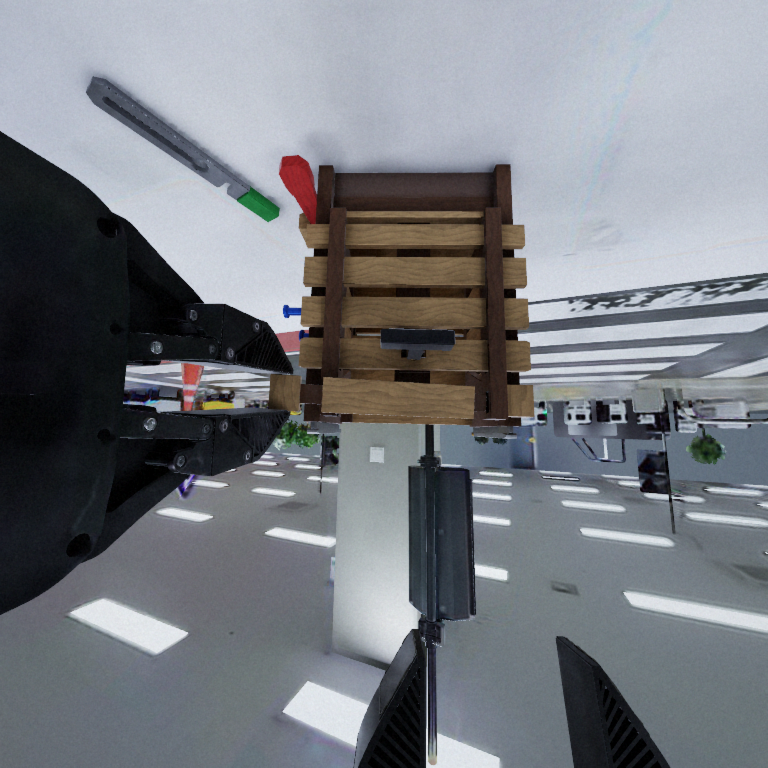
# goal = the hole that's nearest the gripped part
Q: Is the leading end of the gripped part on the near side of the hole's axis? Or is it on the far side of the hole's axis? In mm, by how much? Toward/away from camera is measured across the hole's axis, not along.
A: Can't tell exactly from this view: somewhere between 9 mm to the near side and 1 mm to the far side. I'd look again from closer, or from another side.

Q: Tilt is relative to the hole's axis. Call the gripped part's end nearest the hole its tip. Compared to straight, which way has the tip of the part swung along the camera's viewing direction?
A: Away from the camera

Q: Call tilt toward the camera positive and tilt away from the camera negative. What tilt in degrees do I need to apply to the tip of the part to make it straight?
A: +12.3°

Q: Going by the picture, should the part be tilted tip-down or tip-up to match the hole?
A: tip-up

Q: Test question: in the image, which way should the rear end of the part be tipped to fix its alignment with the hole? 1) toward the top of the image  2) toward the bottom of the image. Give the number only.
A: 2

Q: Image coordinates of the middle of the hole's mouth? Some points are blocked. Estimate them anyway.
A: (487, 402)

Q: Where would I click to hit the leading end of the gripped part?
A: (485, 403)

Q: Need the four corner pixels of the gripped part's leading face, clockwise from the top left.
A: (484, 394), (487, 394), (486, 411), (483, 411)

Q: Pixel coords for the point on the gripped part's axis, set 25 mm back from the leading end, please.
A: (451, 401)

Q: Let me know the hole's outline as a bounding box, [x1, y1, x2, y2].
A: [485, 391, 488, 412]

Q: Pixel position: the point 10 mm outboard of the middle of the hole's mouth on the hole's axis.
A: (472, 402)

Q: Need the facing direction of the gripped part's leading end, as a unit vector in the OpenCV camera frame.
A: [0.98, 0.06, 0.18]

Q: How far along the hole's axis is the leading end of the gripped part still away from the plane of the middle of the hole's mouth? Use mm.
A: 2 mm

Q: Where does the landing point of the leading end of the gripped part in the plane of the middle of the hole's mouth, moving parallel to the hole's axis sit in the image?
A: (488, 403)

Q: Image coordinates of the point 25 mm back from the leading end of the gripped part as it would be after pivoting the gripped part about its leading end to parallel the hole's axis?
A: (449, 402)
